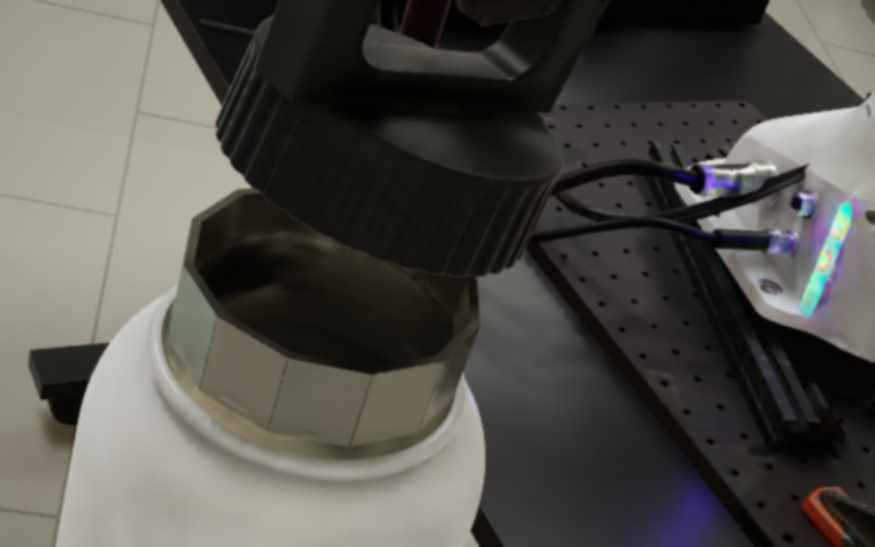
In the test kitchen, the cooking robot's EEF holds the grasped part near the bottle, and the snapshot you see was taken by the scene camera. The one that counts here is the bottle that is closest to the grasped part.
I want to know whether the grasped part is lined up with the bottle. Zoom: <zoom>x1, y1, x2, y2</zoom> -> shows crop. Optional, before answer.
<zoom>110, 0, 640, 530</zoom>
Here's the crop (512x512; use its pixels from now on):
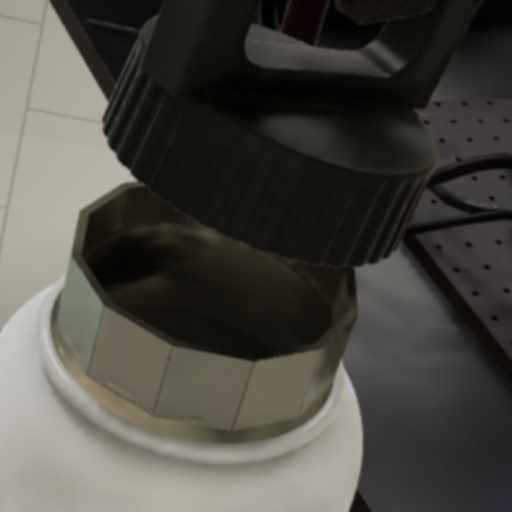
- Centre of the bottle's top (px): (219, 261)
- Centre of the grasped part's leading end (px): (254, 177)
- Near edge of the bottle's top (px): (192, 350)
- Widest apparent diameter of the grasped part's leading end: 322 px
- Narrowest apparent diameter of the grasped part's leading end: 123 px
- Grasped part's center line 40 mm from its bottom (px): (330, 12)
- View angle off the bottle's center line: 55°
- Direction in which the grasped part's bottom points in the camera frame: [-0.40, 0.82, 0.41]
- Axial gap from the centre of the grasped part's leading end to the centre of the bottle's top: 13.3 mm
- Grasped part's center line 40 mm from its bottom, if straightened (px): (302, 13)
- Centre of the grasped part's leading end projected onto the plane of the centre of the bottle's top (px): (239, 227)
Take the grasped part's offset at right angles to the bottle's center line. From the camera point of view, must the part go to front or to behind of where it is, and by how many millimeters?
To front, 14.8 mm
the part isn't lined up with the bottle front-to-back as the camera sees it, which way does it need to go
forward, toward the camera
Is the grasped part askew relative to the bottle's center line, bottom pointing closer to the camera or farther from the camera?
Closer
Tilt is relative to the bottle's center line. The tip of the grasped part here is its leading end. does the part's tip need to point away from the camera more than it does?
yes
